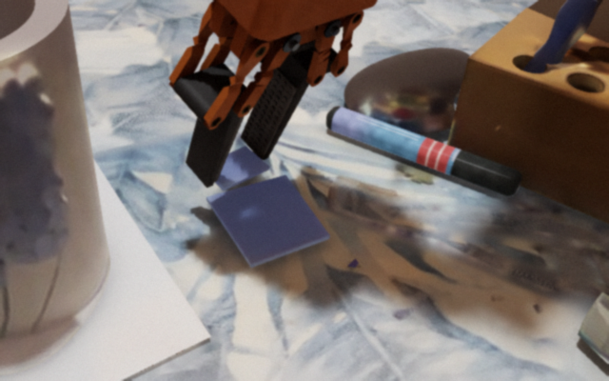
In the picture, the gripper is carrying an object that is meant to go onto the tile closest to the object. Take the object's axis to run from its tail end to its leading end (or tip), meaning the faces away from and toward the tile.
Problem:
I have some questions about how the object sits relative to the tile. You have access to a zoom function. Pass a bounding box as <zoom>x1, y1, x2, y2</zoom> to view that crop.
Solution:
<zoom>100, 111, 370, 381</zoom>
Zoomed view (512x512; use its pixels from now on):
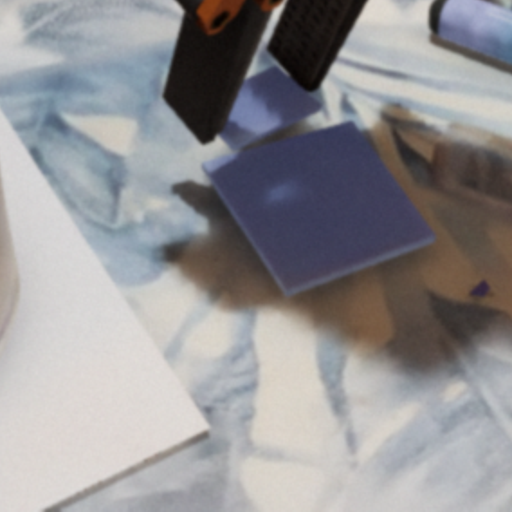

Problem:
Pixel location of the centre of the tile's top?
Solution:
(319, 197)

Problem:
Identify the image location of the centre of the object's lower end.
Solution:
(257, 110)

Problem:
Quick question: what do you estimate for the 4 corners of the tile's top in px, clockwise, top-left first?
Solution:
(201, 162), (349, 116), (442, 233), (284, 291)

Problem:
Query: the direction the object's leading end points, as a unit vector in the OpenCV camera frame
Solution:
[-0.33, 0.61, 0.73]

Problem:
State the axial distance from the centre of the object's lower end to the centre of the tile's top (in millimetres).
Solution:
25 mm

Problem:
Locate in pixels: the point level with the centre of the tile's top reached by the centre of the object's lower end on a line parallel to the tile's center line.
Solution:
(259, 169)

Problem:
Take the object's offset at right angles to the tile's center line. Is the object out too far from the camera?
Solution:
Yes

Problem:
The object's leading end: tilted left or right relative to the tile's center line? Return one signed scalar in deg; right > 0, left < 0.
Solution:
-15.6

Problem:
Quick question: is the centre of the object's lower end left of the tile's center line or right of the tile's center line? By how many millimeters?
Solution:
left, 20 mm

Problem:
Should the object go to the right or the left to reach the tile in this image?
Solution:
The right

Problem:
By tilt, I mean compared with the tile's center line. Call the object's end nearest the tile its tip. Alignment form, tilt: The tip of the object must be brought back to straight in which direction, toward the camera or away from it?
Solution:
The tip must be brought back 9.8° toward the camera.

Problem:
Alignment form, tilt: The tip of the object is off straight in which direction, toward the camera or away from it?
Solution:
The tip is off straight by 9.8° away from the camera.
